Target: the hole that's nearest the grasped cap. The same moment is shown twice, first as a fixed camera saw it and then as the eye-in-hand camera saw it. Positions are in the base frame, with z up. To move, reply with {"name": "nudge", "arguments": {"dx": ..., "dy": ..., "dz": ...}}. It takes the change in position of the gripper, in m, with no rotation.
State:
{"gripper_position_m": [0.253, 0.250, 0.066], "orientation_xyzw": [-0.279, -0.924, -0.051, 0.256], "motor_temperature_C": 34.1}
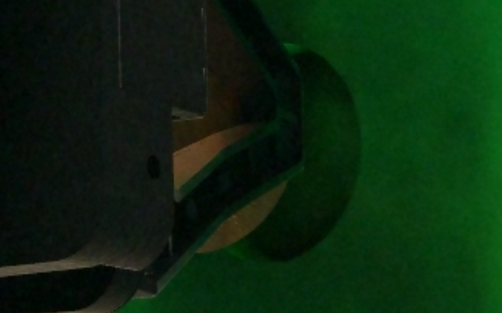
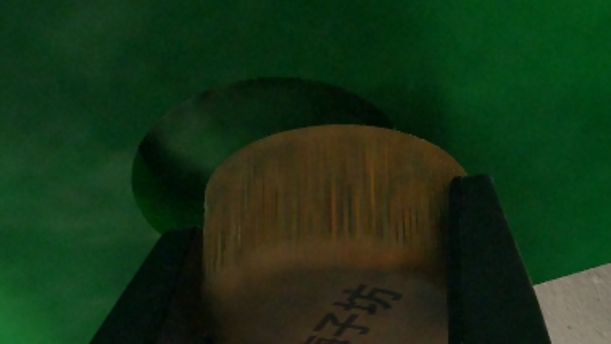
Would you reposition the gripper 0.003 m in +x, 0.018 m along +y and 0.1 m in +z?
{"name": "nudge", "arguments": {"dx": 0.003, "dy": 0.018, "dz": 0.100}}
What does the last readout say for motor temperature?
34.1 C
